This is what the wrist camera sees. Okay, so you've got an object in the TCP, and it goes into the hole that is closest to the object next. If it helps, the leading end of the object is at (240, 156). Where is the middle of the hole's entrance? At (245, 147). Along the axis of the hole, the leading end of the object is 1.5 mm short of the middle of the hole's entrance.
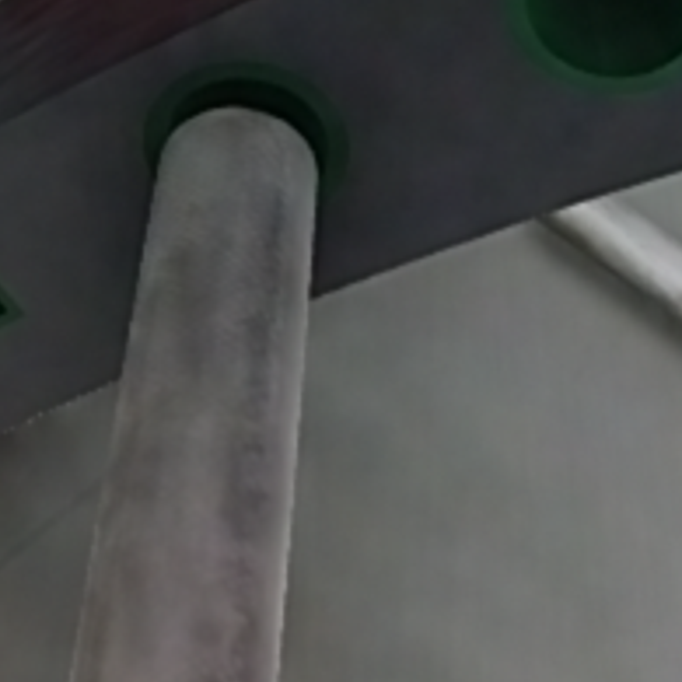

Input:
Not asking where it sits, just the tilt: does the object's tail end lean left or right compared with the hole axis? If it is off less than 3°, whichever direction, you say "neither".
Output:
neither

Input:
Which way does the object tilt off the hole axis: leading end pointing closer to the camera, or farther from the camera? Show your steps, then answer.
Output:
If it were straight, the object would be seen about 30° from end-on
It's seen about 35° from end-on
Its tail end leans 35 - 30 = 5° farther from the camera, so its leading end points closer to the camera
Final answer: Closer
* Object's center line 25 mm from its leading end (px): (219, 319)
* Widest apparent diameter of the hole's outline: 166 px
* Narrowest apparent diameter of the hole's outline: 133 px
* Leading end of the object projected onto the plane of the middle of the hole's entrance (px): (241, 149)
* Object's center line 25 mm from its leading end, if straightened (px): (217, 295)
